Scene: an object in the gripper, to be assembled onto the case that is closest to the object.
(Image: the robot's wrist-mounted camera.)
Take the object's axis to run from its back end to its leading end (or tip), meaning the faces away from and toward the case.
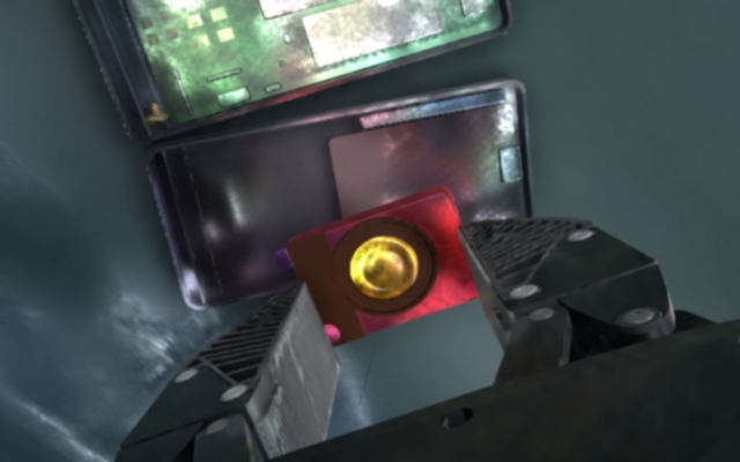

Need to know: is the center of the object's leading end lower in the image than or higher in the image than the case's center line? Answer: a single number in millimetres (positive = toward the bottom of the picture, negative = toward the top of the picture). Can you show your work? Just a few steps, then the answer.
Leading end at (384, 262), case at (355, 196)
Gap along the axis ≈ 16.2 mm
Pushed straight on, it lands at (374, 245)
Its miss has a component of 50.3 px toward the bottom of the picture
Scale that way ≈ 3.17 px/mm
Offset = 50.3 / 3.17 = 15.9 mm
So: 15.9
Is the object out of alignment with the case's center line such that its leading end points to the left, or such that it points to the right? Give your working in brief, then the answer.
Leading end at (384, 262)
10 mm back along its center line: (386, 276)
If it were straight, that would be at (392, 275)
The difference has a component of 6.0 px to the left
At about 3.67 px/mm, that's 6.0 / 3.67 = 1.6 mm
Its back end leans asin(1.6 / 10) = 9° that way, so its leading end points to the right
So: right
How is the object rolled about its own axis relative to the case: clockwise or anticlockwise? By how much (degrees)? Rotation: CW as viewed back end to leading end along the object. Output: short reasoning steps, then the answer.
Across its leading end, its midline runs from (307, 289) to (464, 236)
Matched to the case, that would run from (303, 276) to (467, 249)
So it's rolled about 10° anticlockwise
So: 10° anticlockwise
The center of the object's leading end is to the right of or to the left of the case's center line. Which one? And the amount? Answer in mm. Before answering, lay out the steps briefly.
Leading end at (384, 262), case at (355, 196)
Gap along the axis ≈ 16.2 mm
Pushed straight on, it lands at (374, 245)
Its miss has a component of 19.0 px to the right
Scale that way ≈ 3.26 px/mm
Offset = 19.0 / 3.26 = 5.8 mm
So: 5.8 mm right
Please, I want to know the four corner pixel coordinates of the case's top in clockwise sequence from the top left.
(139, 149), (525, 75), (538, 235), (187, 314)
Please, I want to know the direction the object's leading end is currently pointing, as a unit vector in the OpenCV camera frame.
[-0.02, -0.30, 0.95]
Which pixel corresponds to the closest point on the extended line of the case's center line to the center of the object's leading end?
(364, 209)
